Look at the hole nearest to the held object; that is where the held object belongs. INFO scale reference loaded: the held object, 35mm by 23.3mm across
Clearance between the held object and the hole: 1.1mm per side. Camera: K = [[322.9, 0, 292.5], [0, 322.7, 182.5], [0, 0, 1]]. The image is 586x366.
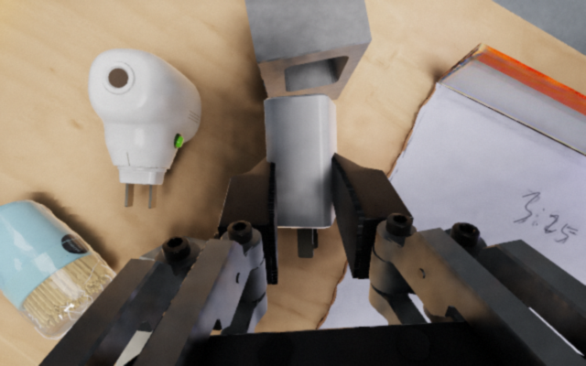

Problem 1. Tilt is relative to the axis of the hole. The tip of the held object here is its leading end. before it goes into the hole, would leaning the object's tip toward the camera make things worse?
yes
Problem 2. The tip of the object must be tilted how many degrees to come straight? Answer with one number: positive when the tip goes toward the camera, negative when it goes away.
-4°
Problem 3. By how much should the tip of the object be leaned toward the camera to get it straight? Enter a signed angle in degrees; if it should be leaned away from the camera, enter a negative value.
-4°
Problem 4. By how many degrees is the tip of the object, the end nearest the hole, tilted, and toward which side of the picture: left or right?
9° to the right
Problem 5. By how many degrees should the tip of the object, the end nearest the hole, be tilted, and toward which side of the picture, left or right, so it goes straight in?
9° to the left
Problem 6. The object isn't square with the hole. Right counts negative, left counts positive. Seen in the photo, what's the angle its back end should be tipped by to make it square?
-9°
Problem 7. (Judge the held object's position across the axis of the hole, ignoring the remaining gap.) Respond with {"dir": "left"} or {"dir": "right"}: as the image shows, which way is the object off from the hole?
{"dir": "left"}
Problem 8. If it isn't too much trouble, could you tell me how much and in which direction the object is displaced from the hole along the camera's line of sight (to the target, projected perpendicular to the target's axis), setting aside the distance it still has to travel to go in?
13.0 mm toward the camera
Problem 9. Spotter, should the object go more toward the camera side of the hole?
No
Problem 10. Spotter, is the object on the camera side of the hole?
Yes
